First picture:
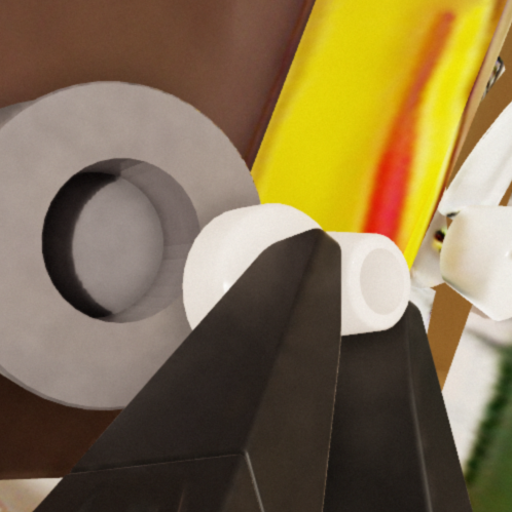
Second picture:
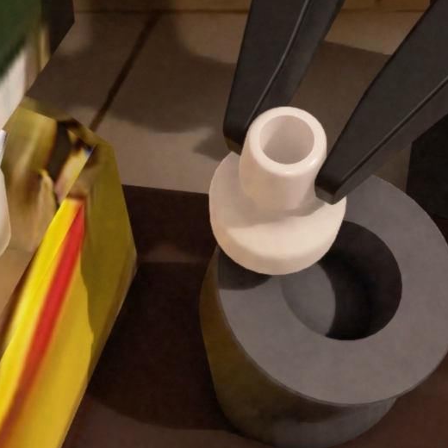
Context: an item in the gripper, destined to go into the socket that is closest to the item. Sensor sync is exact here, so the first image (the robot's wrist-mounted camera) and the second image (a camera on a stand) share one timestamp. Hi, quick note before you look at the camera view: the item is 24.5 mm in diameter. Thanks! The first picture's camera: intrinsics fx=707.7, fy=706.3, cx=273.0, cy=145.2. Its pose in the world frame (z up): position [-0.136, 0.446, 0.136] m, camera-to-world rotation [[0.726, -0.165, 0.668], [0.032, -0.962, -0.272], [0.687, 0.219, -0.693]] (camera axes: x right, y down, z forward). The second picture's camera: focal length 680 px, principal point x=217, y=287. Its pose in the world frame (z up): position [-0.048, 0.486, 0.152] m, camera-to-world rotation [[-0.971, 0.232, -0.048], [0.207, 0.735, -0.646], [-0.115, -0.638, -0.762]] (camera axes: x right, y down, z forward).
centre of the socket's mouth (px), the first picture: x=125, y=238
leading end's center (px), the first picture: x=246, y=286
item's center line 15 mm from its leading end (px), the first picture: x=311, y=284
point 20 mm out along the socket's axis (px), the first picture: x=173, y=231
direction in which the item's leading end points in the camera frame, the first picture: [-0.64, 0.17, 0.75]
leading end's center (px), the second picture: x=274, y=214
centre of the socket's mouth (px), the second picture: x=341, y=278
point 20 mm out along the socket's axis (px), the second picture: x=377, y=241
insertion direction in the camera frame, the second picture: [-0.15, 0.32, 0.94]
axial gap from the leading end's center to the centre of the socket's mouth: 10.2 mm
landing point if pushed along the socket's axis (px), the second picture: x=263, y=235
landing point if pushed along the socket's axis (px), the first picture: x=218, y=286

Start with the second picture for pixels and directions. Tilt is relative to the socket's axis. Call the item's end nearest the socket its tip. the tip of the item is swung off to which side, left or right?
right

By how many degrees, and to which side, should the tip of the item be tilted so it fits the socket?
10° to the left

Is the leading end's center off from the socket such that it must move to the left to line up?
no

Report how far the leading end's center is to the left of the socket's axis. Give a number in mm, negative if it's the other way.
16.1

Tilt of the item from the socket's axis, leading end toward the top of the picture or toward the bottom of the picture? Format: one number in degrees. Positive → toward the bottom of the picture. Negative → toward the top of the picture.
-1

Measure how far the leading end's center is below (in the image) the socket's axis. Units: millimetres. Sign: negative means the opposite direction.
-8.4

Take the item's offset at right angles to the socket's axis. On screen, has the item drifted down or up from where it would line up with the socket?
Up

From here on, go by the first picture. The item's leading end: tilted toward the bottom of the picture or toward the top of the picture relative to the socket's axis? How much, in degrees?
1 degree down

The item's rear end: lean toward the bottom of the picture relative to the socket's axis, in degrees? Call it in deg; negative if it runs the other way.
-1
